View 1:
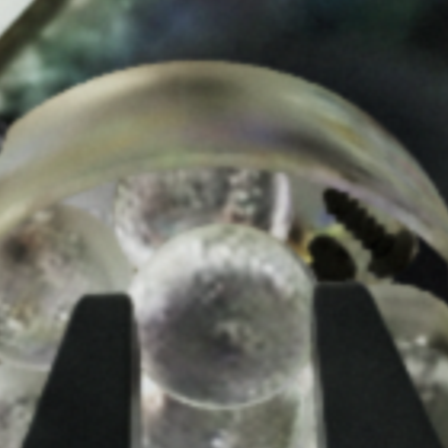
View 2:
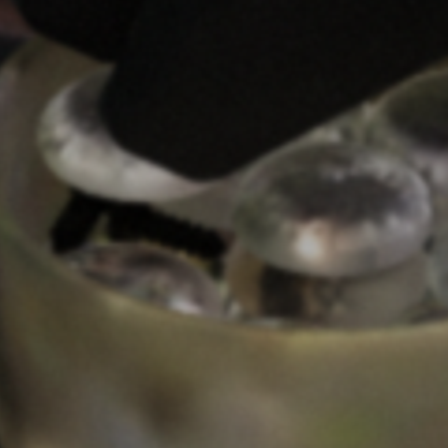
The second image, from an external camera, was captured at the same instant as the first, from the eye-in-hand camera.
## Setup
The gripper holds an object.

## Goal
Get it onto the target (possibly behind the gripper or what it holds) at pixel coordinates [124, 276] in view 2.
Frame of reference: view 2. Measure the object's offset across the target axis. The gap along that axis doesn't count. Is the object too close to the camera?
No.
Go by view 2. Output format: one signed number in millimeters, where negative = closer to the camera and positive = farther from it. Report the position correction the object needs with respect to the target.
-2
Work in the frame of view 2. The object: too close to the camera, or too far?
Too far
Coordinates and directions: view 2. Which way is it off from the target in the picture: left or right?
Right
